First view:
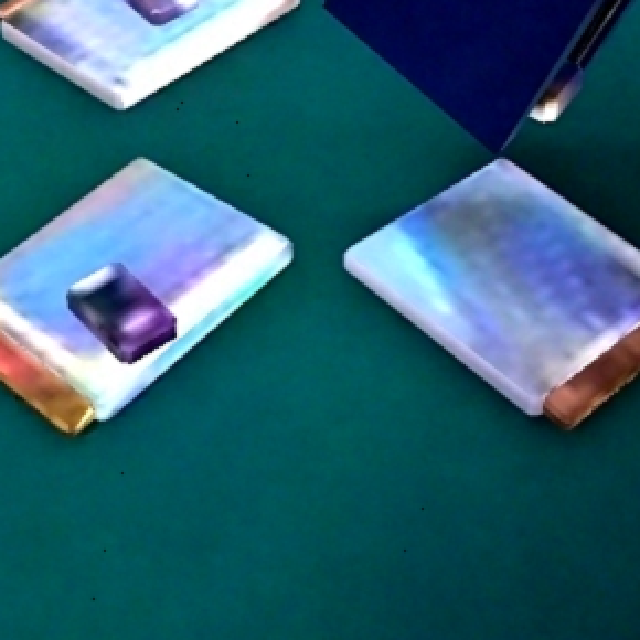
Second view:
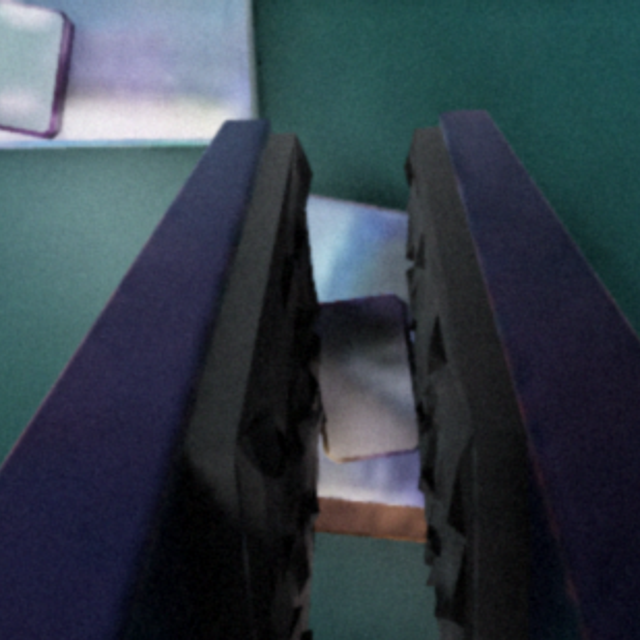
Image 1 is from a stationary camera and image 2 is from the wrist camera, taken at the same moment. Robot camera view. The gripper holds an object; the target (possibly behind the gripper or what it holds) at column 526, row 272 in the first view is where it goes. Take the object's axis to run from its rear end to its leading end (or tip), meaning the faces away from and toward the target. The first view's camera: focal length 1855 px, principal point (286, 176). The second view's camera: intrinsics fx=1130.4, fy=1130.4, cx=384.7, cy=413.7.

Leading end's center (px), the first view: (516, 82)
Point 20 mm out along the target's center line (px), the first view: (539, 159)
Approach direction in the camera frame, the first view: [0.01, 0.72, 0.70]
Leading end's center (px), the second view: (365, 376)
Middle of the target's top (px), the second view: (388, 376)
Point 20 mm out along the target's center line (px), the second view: (389, 395)
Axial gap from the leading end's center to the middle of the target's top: 3.21 cm
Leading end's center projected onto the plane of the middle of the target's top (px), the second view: (369, 349)
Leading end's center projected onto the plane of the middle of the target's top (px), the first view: (497, 271)

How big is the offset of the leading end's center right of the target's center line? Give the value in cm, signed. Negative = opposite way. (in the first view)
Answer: -0.37

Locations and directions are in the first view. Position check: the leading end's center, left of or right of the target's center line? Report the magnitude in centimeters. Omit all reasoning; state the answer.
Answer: Left, 0.37 cm

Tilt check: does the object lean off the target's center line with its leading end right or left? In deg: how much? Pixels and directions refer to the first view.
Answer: Left, 0.9°

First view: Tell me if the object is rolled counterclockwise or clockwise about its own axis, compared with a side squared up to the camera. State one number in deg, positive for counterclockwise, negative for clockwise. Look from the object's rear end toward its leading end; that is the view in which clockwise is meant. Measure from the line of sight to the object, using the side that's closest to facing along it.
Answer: -24.0
